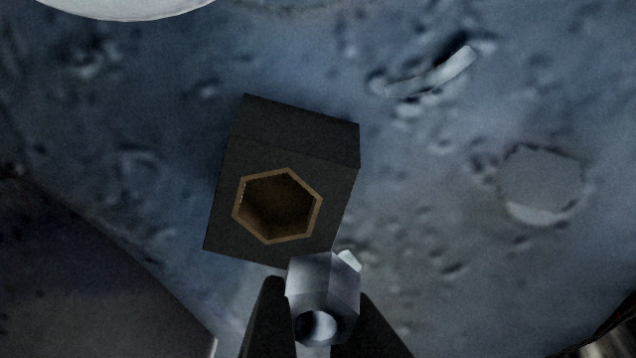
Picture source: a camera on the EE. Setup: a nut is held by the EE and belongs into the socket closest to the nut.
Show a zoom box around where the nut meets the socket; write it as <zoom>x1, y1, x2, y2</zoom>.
<zoom>190, 68, 480, 358</zoom>
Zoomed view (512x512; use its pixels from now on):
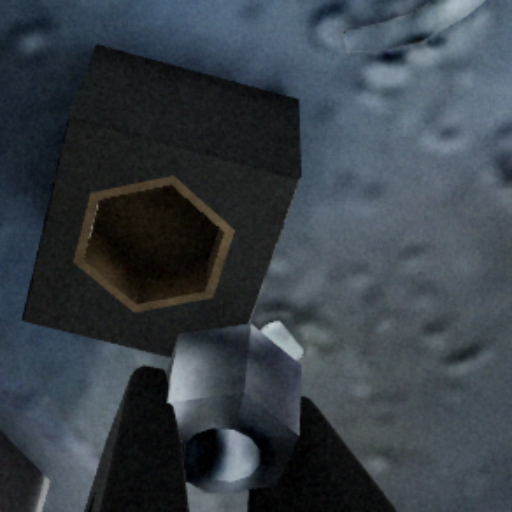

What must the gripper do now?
Tilt the nut's rear end 6° toward the viewer, pivoting on its leading end. Shift the nut 11.3 mm to the left and 6.9 mm toward the viewer. Then push it straight in.

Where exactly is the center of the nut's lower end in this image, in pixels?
(231, 375)

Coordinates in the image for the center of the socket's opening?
(153, 246)

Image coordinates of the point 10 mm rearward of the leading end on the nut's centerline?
(224, 438)

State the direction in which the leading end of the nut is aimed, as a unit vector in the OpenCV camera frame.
[0.08, -0.57, 0.82]

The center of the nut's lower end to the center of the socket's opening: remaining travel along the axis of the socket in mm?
15.1 mm

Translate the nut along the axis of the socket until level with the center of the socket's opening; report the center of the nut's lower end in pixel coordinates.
(235, 302)
